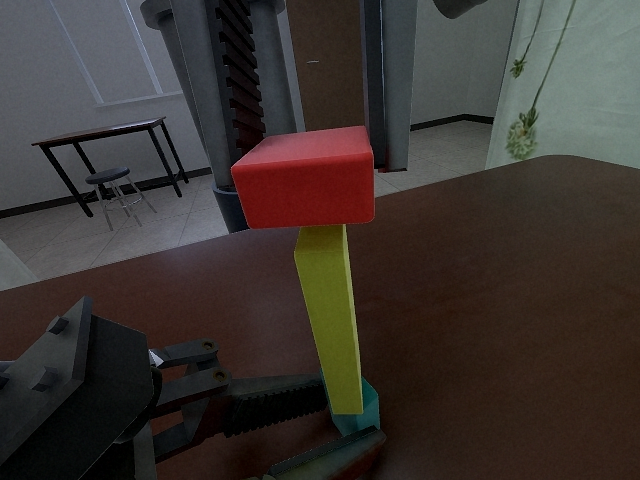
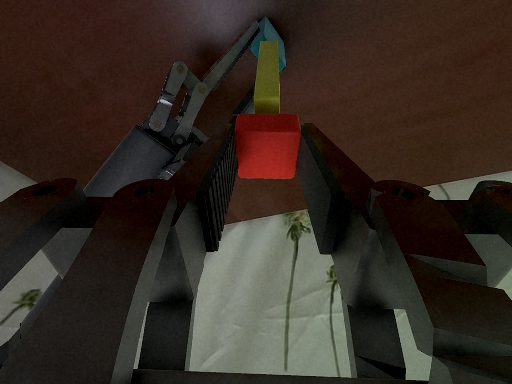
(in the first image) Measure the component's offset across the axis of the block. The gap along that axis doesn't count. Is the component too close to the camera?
Yes.

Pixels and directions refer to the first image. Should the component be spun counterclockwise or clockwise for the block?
Counterclockwise
